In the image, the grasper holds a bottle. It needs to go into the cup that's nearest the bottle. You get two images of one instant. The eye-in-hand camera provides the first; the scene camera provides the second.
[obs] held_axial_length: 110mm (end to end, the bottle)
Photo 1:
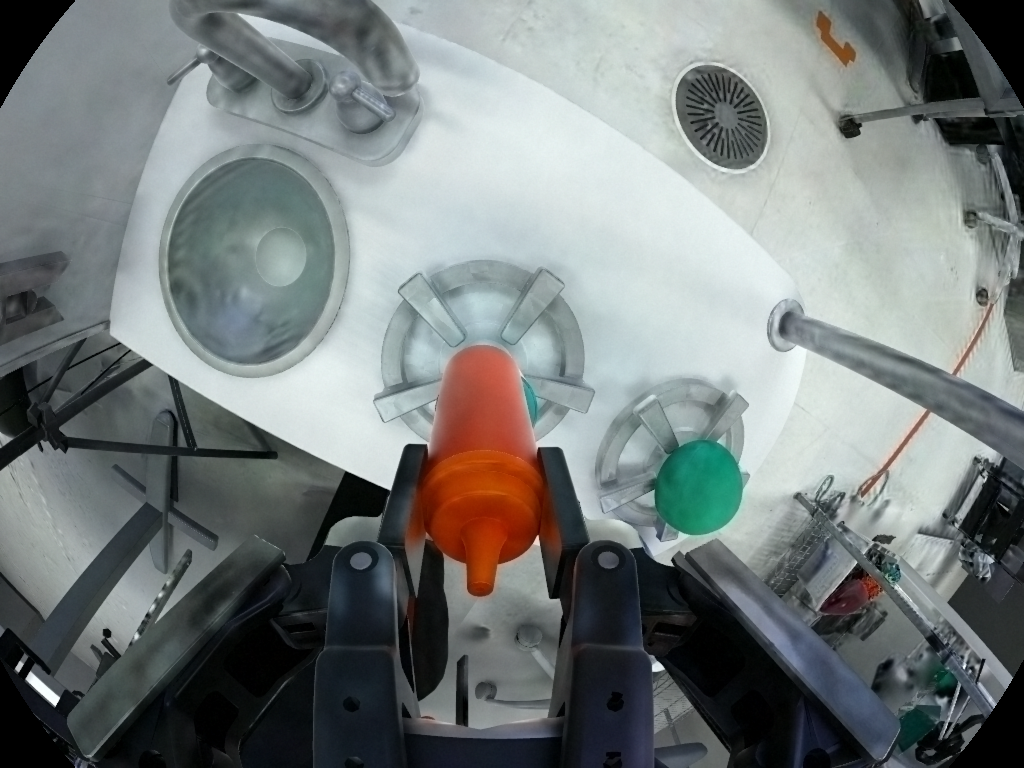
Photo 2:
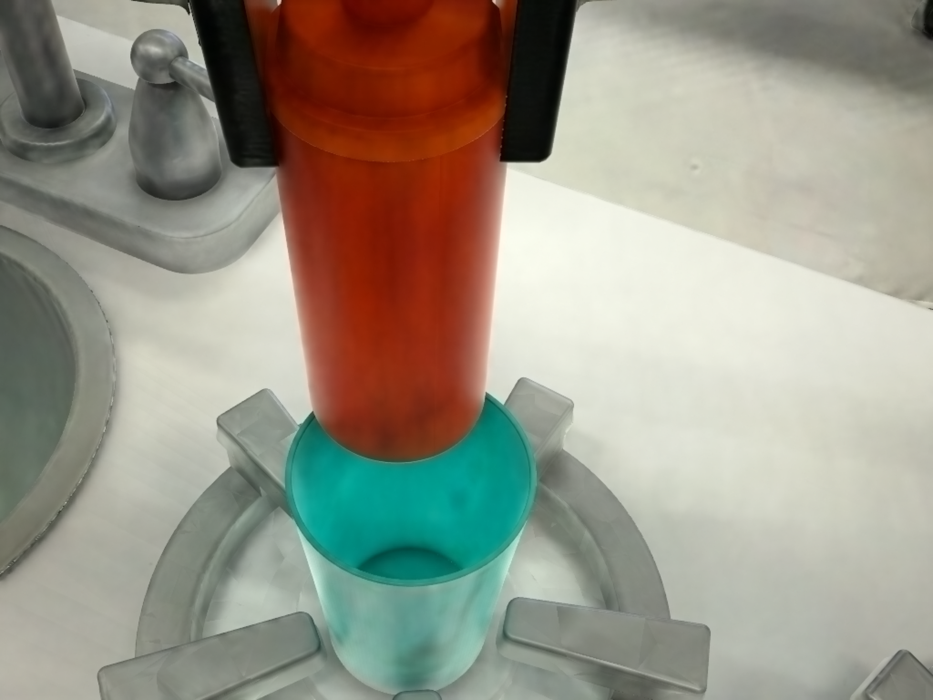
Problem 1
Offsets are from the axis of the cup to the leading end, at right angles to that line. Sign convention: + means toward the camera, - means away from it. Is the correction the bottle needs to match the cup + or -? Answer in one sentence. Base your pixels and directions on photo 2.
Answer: The correction is +.
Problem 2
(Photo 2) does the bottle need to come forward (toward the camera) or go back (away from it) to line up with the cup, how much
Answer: forward, 16.7 mm
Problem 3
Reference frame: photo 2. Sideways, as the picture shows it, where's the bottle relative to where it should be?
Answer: Too far left
